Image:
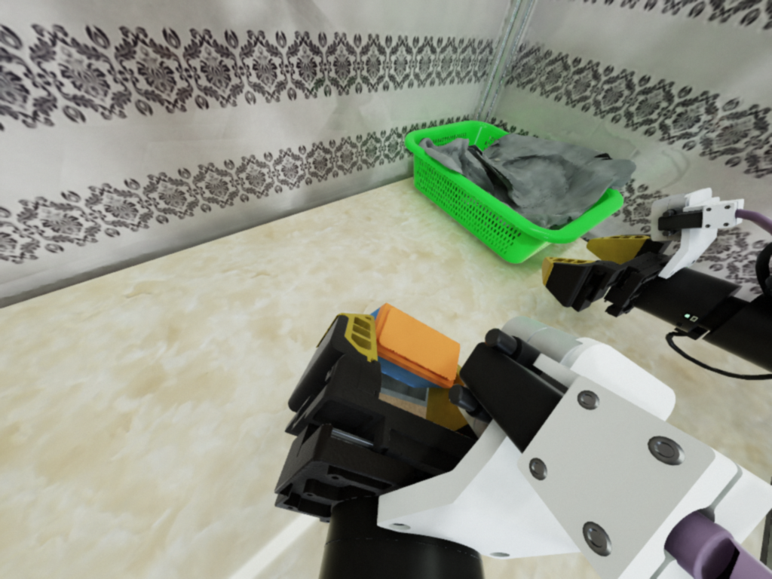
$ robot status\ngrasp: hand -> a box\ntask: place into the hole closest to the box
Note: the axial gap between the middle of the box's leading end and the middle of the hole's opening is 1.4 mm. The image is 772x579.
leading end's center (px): (387,353)
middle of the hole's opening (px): (395,367)
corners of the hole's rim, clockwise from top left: (365,332), (431,358), (425,401), (351,377)
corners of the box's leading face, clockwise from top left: (361,319), (423,351), (413,387), (346,355)
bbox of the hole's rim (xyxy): [351, 332, 431, 401]
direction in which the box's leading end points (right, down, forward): [-0.43, 0.36, 0.83]
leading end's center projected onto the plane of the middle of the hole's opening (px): (387,353)
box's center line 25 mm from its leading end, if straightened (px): (402,350)
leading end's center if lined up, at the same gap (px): (396,367)

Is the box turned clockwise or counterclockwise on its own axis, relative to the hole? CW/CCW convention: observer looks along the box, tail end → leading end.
clockwise

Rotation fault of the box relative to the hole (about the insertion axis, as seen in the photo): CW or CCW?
CW

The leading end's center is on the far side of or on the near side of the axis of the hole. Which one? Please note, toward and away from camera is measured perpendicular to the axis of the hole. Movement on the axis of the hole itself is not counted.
near side

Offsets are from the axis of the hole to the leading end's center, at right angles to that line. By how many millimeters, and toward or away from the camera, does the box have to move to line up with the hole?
5.5 mm away from the camera.

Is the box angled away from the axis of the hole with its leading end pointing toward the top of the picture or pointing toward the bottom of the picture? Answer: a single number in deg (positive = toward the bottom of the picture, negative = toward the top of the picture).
+0.6

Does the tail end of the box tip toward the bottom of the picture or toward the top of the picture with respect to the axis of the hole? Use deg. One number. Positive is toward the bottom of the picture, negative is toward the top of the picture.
-0.6

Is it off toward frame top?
Yes

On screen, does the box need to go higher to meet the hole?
No
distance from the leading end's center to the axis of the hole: 13.1 mm
